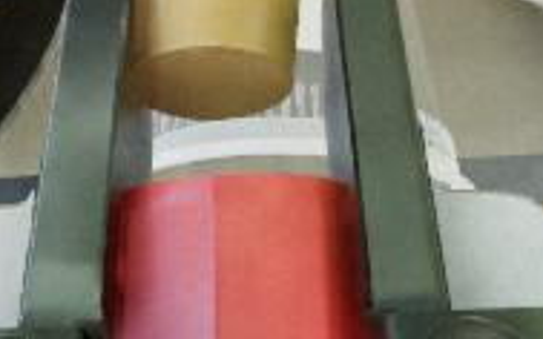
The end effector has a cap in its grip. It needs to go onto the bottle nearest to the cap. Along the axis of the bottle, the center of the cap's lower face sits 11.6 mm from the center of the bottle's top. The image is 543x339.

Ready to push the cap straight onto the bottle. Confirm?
No. Tilt the cap's tail end 9 degrees to the near side, pivoting on its leading end. Shift the cap 2.9 mm left. Then push it straight on.
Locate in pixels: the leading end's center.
[237, 195]
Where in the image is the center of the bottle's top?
[210, 87]
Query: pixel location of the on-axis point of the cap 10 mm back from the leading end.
[238, 309]
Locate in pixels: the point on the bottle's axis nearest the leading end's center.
[207, 195]
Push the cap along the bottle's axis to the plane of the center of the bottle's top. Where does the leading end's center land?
[237, 88]
